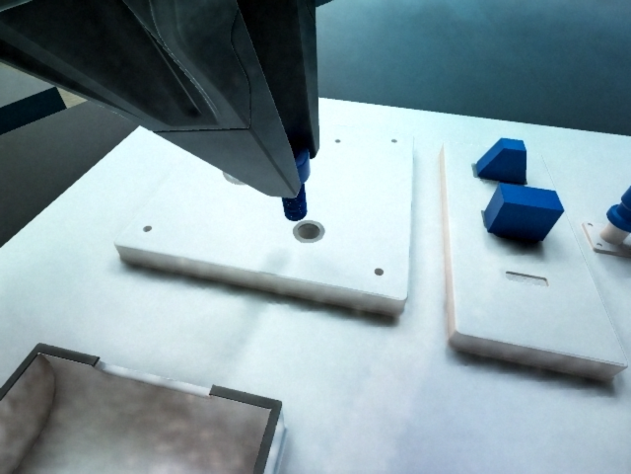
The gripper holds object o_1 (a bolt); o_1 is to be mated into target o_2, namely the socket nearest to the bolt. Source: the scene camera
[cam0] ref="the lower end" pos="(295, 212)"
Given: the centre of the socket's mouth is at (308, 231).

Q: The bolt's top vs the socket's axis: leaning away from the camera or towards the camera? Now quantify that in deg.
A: Towards, 12.0°
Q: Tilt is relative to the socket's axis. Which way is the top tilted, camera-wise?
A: Toward the camera.
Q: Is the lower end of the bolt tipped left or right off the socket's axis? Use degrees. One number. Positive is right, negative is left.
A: +4.2
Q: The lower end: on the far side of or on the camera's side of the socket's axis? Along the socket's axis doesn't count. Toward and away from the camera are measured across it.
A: Camera's side
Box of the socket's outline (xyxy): [297, 223, 319, 239]
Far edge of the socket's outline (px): (308, 223)
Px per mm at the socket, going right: 2.5
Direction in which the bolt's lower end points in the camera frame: [0.04, 0.53, 0.85]
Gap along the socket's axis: 13.7 mm
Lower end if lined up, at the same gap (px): (309, 204)
